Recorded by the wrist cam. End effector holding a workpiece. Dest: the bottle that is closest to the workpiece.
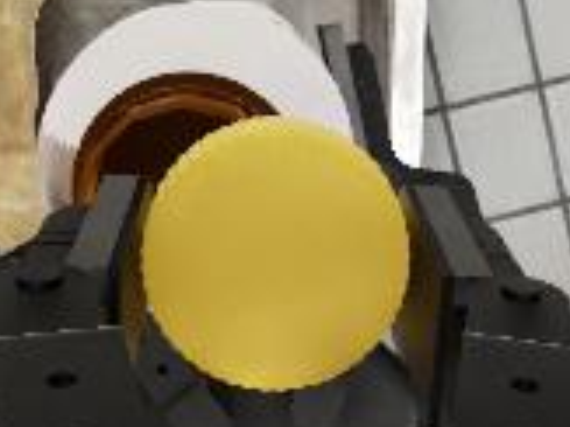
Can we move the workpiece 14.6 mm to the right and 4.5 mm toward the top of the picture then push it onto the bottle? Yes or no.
No. That move goes the wrong way. Move the workpiece 14.6 mm to the left and 4.5 mm toward the top of the picture. Then push it straight on.
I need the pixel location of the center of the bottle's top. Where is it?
(183, 204)
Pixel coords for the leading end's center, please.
(275, 242)
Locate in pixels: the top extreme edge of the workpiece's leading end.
(274, 115)
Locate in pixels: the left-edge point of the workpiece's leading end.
(145, 246)
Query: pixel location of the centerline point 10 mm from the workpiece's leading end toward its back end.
(277, 258)
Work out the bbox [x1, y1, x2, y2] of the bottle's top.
[76, 99, 289, 306]
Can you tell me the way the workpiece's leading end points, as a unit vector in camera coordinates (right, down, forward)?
[-0.12, -0.14, 0.98]
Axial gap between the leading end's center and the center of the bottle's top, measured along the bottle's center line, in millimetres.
Unclear from nearly end-on: roughly 6 to 24 mm. A side view would settle it.
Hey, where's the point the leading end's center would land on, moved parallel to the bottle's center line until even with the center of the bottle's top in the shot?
(275, 229)
